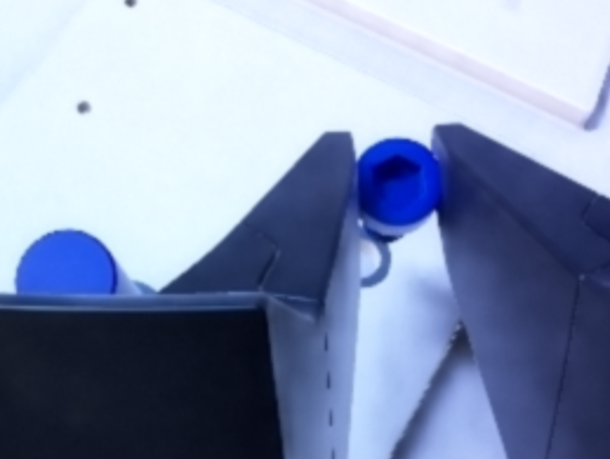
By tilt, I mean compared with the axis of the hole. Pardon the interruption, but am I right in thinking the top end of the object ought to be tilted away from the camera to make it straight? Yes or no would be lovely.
Yes

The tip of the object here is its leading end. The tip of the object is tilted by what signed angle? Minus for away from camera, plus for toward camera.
-9°

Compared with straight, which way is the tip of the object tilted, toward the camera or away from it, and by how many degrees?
Away from the camera, 9°

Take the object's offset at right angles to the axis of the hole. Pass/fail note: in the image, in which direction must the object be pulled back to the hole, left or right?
Left

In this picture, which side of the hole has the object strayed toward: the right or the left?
It has strayed toward the right.

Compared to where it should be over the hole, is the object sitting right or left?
right
